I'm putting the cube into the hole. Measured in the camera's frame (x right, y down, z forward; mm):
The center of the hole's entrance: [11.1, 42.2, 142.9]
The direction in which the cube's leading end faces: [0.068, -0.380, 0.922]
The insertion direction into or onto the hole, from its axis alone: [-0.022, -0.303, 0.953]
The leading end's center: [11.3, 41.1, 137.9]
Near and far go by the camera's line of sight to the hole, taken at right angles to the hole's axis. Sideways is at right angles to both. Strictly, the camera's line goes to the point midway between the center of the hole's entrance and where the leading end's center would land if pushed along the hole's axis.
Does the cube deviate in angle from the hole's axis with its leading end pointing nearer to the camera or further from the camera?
Nearer

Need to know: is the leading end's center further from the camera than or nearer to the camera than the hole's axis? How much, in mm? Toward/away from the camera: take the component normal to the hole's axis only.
Nearer, 3 mm

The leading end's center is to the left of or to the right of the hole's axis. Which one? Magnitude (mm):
Right, 1 mm

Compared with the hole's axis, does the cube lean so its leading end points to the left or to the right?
Right
